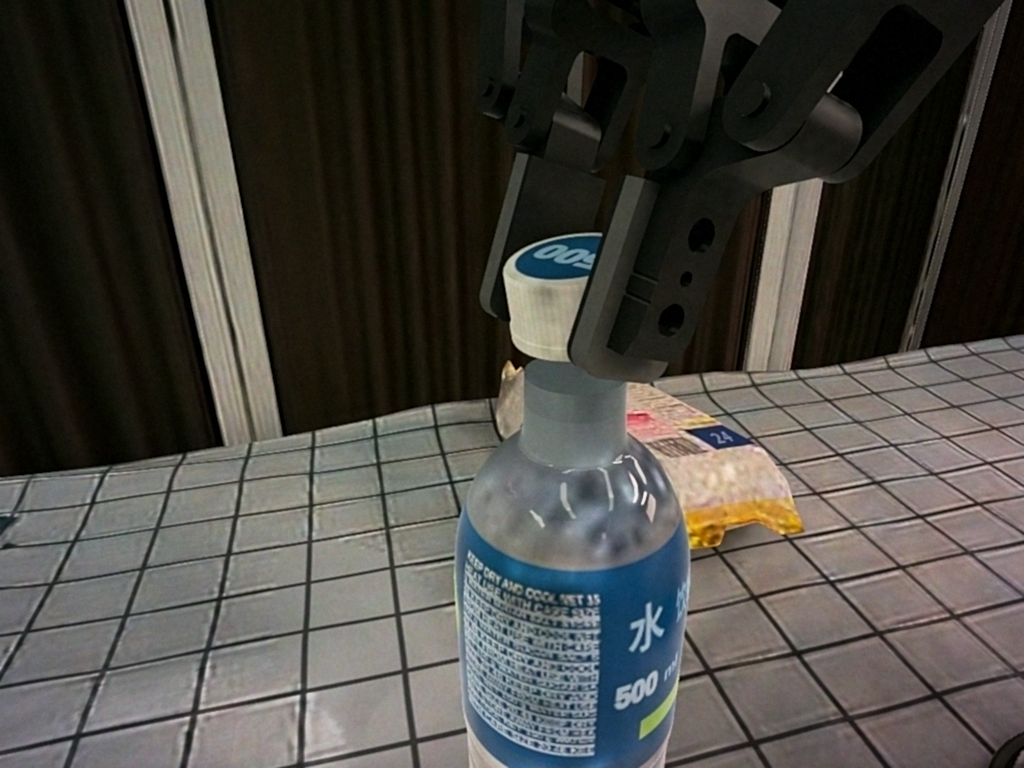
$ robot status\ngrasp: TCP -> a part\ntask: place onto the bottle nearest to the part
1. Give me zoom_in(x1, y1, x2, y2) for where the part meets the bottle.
zoom_in(450, 260, 680, 490)
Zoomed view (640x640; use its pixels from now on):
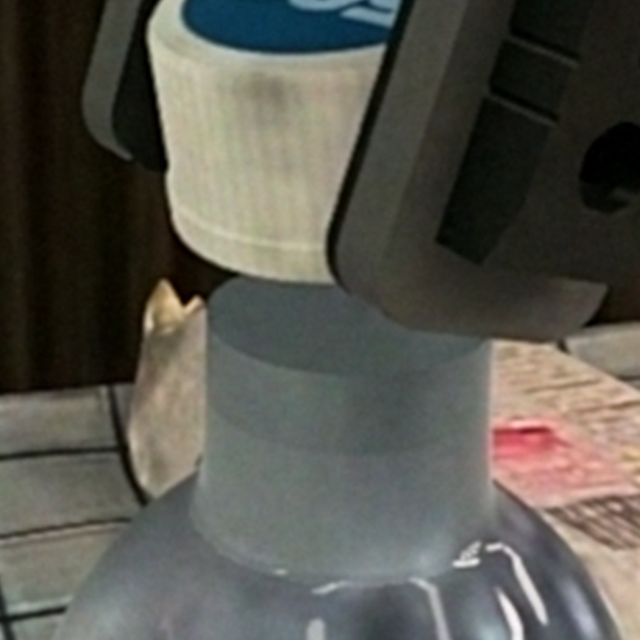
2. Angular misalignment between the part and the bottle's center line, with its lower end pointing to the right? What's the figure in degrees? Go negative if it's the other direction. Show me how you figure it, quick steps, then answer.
Lower end at (362, 187)
10 mm back along its center line: (349, 74)
If it were straight, that would be at (366, 69)
The difference has a component of 16.4 px to the left
At about 12.75 px/mm, that's 16.4 / 12.75 = 1.3 mm
Its upper end leans asin(1.3 / 10) = 7° that way, so its lower end points to the right
Final answer: 7
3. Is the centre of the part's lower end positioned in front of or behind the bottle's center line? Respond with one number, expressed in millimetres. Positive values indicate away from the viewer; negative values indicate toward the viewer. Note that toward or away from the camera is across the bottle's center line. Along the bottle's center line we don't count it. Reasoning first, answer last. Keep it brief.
Lower end at (362, 187), bottle at (349, 312)
Gap along the axis ≈ 13.3 mm
Pushed straight on, it lands at (358, 335)
Its miss has a component of 23.2 px toward the viewer
Scale that way ≈ 4.88 px/mm
Offset = 23.2 / 4.88 = 4.8 mm
Final answer: -4.8
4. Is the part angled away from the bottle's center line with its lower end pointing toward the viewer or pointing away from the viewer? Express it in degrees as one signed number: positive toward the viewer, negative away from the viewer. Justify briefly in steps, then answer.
Lower end at (362, 187)
10 mm back along its center line: (349, 74)
If it were straight, that would be at (366, 69)
The difference has a component of 4.0 px toward the viewer
At about 3.77 px/mm, that's 4.0 / 3.77 = 1.1 mm
Its upper end leans asin(1.1 / 10) = 6° that way, so its lower end points away from the viewer
Final answer: -6
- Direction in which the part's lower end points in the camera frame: [0.15, 0.85, 0.51]
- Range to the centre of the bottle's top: 16.4 cm
